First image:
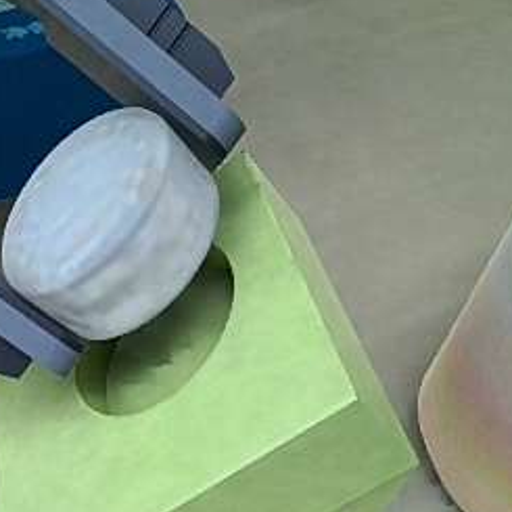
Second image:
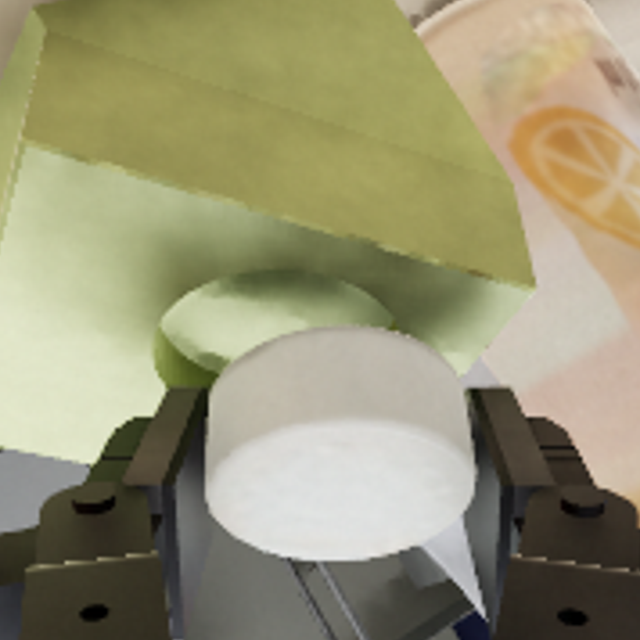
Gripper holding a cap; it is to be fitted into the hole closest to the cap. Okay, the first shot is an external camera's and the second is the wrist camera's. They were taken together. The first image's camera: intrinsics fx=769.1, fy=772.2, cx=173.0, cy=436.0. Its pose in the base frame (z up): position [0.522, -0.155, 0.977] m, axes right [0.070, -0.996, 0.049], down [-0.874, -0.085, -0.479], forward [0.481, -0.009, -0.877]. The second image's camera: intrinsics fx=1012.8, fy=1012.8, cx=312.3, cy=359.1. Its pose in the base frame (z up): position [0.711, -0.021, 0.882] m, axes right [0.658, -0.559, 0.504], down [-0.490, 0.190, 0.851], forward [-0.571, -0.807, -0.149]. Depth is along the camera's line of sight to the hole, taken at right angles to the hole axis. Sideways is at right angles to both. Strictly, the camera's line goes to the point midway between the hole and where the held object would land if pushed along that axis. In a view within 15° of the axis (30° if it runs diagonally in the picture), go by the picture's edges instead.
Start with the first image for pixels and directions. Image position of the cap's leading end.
(135, 251)

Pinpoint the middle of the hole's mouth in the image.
(148, 324)

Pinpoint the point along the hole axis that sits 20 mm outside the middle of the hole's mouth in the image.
(79, 266)

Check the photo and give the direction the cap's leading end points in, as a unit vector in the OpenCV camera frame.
[0.59, 0.42, 0.69]

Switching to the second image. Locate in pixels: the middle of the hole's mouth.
(277, 356)

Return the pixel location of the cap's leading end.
(335, 405)

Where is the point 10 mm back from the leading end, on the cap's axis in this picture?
(338, 460)

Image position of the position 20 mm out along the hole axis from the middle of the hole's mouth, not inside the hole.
(278, 460)

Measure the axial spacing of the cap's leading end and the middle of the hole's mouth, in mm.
11.6 mm

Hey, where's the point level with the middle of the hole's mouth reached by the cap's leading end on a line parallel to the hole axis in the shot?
(332, 347)

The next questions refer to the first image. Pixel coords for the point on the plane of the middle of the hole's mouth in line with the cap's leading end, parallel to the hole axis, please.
(172, 285)
